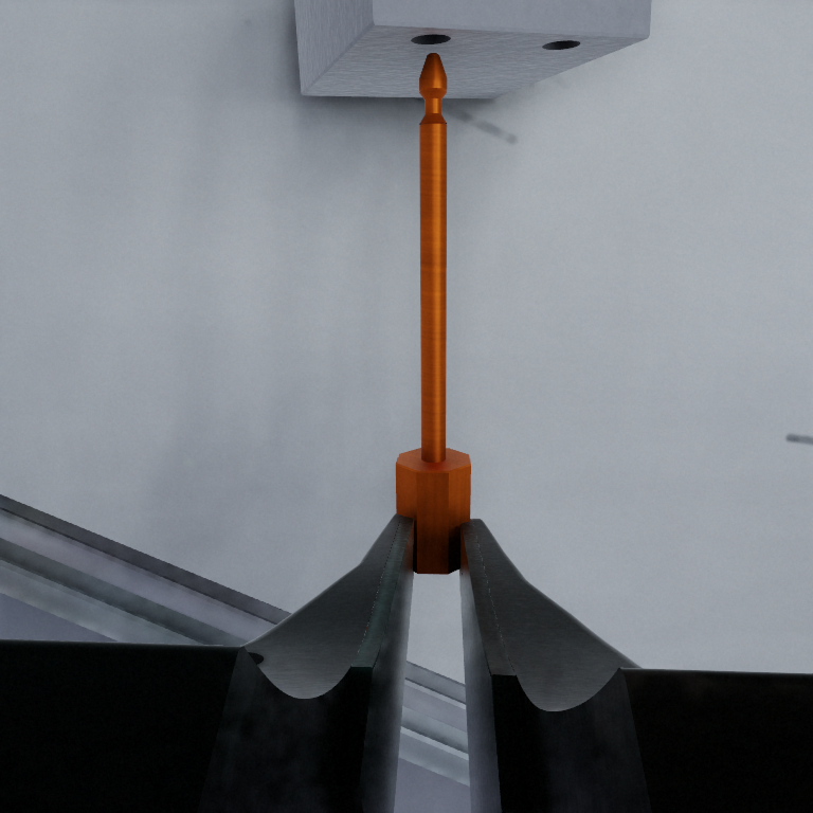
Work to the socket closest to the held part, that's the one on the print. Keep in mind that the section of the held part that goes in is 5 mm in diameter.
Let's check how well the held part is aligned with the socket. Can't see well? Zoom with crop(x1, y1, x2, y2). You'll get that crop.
crop(240, 0, 490, 250)
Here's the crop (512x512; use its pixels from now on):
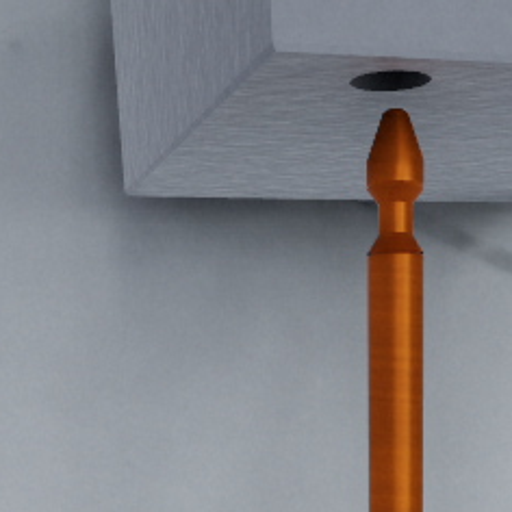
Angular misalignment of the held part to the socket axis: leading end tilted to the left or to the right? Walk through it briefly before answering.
Leading end at (395, 110)
30 mm back along its center line: (395, 471)
If it were straight, that would be at (404, 471)
The difference has a component of 8.7 px to the left
At about 10.96 px/mm, that's 8.7 / 10.96 = 0.8 mm
Its back end leans asin(0.8 / 30) = 2° that way, so its leading end points to the right
Answer: right
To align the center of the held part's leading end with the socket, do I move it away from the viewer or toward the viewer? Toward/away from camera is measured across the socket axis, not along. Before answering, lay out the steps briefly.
Leading end at (395, 110), socket at (390, 81)
Gap along the axis ≈ 1.6 mm
Pushed straight in, it lands at (394, 90)
Its miss has a component of 9.2 px away from the viewer
Scale that way ≈ 2.93 px/mm
Offset = 9.2 / 2.93 = 3.1 mm
Answer: toward
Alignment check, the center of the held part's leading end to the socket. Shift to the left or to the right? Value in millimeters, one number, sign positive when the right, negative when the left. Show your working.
Leading end at (395, 110), socket at (390, 81)
Gap along the axis ≈ 1.6 mm
Pushed straight in, it lands at (394, 90)
Its miss has a component of 4.0 px to the right
Scale that way ≈ 11.86 px/mm
Offset = 4.0 / 11.86 = 0.3 mm
Answer: -0.3
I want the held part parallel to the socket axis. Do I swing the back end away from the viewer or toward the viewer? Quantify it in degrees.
away, 1°
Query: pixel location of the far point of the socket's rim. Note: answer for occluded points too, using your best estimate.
(390, 91)
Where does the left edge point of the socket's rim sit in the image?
(349, 83)
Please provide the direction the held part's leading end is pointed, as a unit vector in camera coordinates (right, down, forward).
[-0.01, -0.97, -0.25]
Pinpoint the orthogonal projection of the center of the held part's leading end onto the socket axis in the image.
(390, 101)
